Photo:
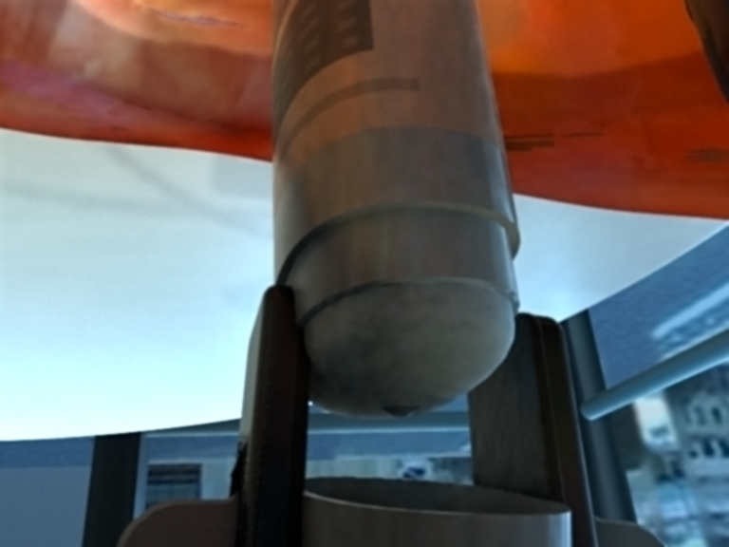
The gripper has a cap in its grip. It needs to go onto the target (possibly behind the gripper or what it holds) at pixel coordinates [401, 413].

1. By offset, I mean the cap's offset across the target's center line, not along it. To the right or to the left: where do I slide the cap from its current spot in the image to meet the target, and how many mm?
To the left, 1 mm

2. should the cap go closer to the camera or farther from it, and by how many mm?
closer to the camera, 2 mm

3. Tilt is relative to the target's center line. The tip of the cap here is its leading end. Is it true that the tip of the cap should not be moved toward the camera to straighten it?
Yes

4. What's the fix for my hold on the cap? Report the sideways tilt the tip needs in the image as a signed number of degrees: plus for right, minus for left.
-8°

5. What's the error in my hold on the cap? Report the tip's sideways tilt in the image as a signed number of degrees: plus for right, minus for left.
8°

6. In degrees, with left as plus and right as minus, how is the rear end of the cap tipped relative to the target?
+8°
